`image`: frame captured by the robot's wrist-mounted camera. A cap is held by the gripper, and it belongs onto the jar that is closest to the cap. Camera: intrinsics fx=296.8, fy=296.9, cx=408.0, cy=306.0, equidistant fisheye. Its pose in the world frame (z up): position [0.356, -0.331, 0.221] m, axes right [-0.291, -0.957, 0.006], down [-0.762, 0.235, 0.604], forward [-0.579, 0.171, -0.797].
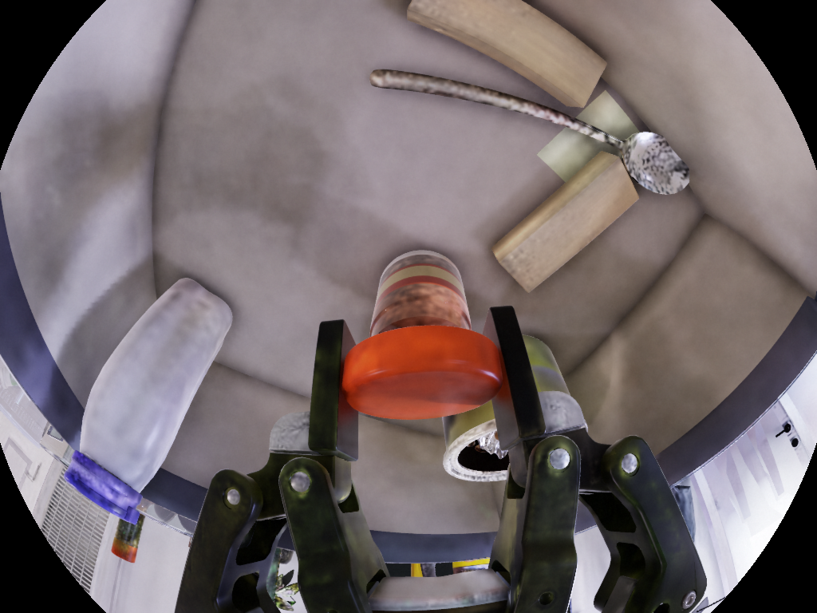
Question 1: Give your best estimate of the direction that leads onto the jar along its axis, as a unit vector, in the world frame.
[0.00, 0.00, -1.00]
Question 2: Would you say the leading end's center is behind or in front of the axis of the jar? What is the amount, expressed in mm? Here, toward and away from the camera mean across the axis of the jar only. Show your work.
Leading end at [421, 365], jar at [420, 356]
Gap along the axis ≈ 22.1 mm
Pushed straight on, it lands at [418, 316]
Its miss has a component of 40.5 px toward the viewer
Scale that way ≈ 2.04 px/mm
Offset = 40.5 / 2.04 = 19.9 mm
Answer: In front, 19.9 mm
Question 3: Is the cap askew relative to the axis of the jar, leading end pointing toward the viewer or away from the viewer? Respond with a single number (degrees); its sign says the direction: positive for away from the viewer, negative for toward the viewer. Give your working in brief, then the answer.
If it were straight, the cap would be seen about 49° from end-on
It's seen about 65° from end-on
Its back end leans 65 - 49 = 16° away from the viewer, so its leading end points toward the viewer
Answer: -16
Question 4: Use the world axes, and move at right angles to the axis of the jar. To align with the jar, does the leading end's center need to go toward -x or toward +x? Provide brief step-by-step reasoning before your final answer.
Move to the right ≈ -0.1 mm, along [-0.23, -0.97, 0.00]
Move away from the viewer ≈ 19.9 mm, along [-0.97, 0.23, 0.00]
x: -0.1 × -0.23 + 19.9 × -0.97 = -19.3 mm
Answer: -x
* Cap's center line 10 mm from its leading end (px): [423, 399]
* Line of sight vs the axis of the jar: 47 degrees
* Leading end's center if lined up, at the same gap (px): [422, 405]
